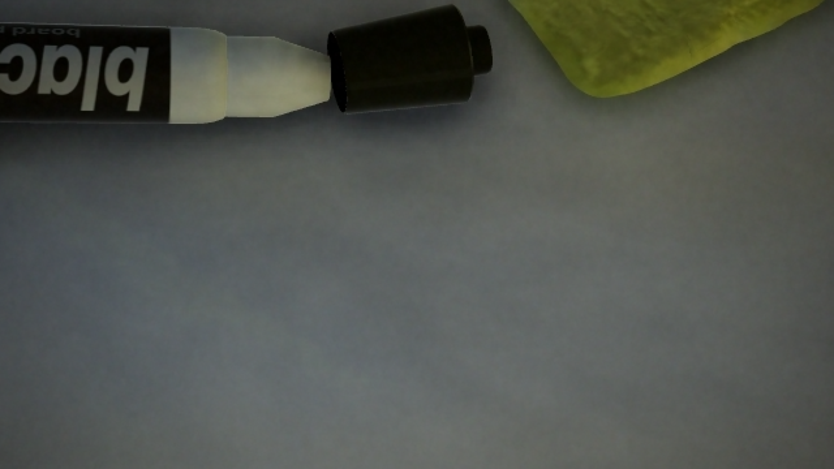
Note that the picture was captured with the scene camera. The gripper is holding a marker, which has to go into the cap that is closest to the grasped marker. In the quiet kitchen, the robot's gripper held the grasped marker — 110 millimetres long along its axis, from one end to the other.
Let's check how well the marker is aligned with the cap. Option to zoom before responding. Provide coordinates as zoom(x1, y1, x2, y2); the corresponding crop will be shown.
zoom(0, 0, 380, 380)
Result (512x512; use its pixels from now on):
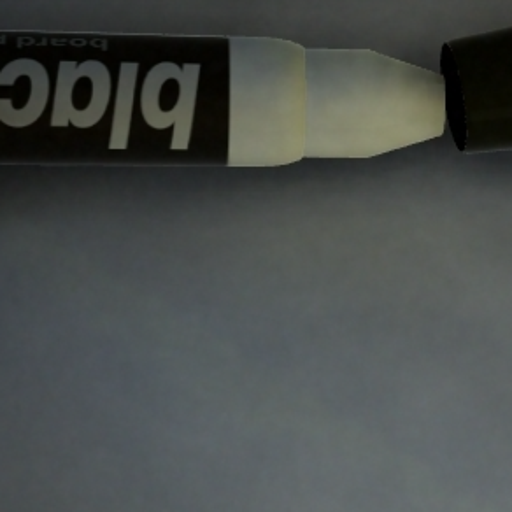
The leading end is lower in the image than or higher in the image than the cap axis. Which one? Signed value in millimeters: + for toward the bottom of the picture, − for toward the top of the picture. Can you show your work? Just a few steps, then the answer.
Leading end at (442, 105), cap at (455, 97)
Gap along the axis ≈ 1.6 mm
Pushed straight in, it lands at (454, 103)
Its miss has a component of 5.8 px toward the bottom of the picture
Scale that way ≈ 7.5 px/mm
Offset = 5.8 / 7.5 = 0.8 mm
Answer: 0.8
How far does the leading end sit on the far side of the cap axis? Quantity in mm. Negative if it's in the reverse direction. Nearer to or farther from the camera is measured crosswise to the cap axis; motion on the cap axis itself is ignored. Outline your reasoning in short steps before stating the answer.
Leading end at (442, 105), cap at (455, 97)
Gap along the axis ≈ 1.6 mm
Pushed straight in, it lands at (454, 103)
Its miss has a component of 1.8 px to the far side
Scale that way ≈ 1.35 px/mm
Offset = 1.8 / 1.35 = 1.3 mm
Answer: 1.3
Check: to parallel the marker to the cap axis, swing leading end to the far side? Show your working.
If it were straight, the marker would be seen about 80° from end-on
It's seen about 84° from end-on
Its tail end leans 84 - 80 = 4° to the far side, so its leading end points to the near side
Answer: Yes
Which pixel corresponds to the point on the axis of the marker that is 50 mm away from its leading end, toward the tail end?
(64, 98)
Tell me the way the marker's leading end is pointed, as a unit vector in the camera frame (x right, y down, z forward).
[0.99, 0.01, 0.14]
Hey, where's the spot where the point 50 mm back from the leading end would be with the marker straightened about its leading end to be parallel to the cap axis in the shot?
(69, 164)
